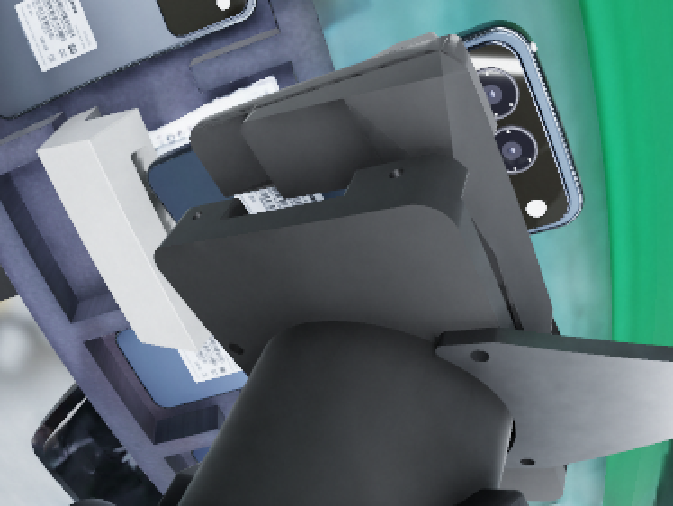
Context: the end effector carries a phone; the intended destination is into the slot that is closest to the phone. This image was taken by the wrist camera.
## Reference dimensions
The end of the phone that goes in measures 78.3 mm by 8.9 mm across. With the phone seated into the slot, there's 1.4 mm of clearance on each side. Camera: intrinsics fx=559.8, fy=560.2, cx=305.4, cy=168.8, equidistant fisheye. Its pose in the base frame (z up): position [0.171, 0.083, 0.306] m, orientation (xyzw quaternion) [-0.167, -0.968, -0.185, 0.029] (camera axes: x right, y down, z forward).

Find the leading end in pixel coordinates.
(191, 235)
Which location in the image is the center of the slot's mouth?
(173, 225)
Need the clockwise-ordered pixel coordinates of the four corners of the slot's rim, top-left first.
(129, 155), (145, 143), (212, 286), (200, 300)
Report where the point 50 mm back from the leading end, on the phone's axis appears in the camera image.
(280, 209)
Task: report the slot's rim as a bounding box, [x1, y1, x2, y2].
[129, 143, 212, 300]
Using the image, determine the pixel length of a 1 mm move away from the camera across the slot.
1.5
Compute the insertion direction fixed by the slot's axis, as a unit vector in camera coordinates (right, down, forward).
[-0.85, 0.08, 0.53]
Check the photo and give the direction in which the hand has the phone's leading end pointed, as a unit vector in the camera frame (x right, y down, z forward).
[-0.82, 0.28, 0.50]
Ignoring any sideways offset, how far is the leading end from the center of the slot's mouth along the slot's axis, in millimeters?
16.7 mm
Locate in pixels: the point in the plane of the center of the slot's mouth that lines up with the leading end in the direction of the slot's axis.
(165, 235)
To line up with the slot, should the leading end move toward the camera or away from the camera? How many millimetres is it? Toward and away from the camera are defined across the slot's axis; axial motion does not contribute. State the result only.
away, 5.0 mm
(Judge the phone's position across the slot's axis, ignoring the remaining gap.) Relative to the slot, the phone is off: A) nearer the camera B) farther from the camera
A
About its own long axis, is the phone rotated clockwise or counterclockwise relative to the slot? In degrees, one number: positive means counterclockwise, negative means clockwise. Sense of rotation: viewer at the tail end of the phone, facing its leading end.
6
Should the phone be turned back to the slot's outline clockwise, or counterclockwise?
clockwise
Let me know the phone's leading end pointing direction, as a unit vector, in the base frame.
[0.87, 0.17, -0.47]
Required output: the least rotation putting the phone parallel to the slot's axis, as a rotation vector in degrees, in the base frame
[-5, 6, -8]
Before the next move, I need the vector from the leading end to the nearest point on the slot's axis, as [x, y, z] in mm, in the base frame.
[-3.8, -1.2, -5.6]
